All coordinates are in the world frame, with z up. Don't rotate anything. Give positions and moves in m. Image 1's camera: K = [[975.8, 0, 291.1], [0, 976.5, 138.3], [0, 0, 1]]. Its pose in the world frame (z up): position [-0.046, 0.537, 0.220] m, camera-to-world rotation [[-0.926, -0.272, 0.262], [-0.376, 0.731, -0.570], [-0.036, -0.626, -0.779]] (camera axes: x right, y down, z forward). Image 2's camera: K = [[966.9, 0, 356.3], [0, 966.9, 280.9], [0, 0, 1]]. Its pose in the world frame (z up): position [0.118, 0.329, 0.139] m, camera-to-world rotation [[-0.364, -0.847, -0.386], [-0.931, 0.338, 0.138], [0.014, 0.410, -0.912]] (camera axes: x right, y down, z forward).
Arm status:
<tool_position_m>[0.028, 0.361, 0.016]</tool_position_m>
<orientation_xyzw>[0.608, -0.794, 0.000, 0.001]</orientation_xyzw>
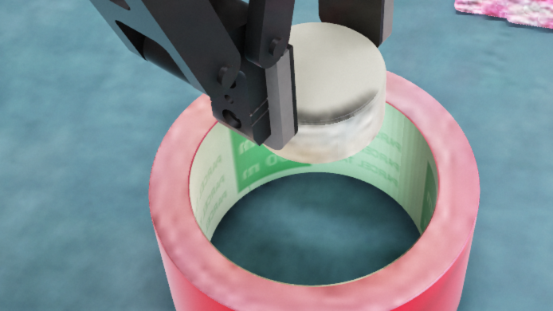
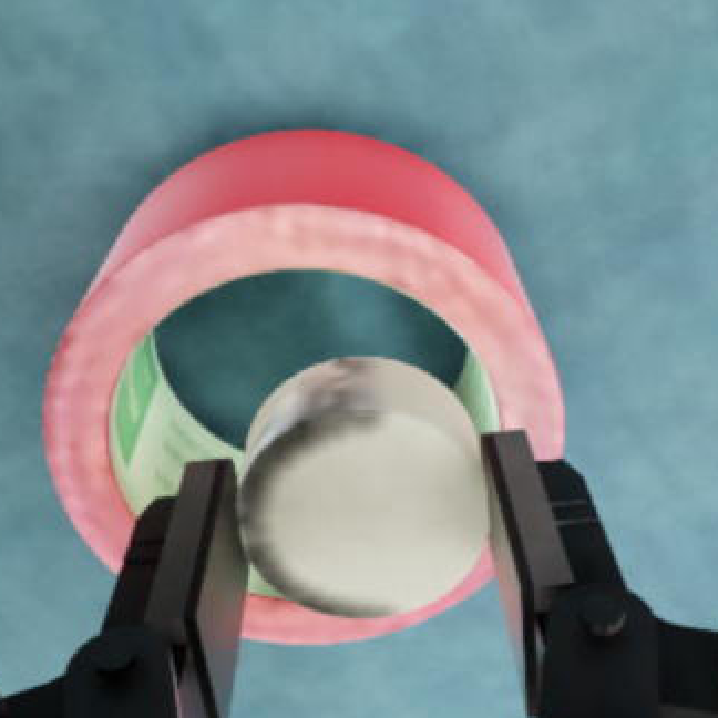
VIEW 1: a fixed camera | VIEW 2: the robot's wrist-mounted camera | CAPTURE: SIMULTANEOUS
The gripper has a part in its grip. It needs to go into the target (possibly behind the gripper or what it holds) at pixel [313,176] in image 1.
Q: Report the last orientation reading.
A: [0.608, -0.794, 0.000, 0.001]
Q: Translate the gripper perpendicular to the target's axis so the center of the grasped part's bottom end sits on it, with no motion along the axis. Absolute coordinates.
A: [0.024, 0.374, 0.016]
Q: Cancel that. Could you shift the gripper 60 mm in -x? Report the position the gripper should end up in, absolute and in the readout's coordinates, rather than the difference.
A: [-0.032, 0.361, 0.016]
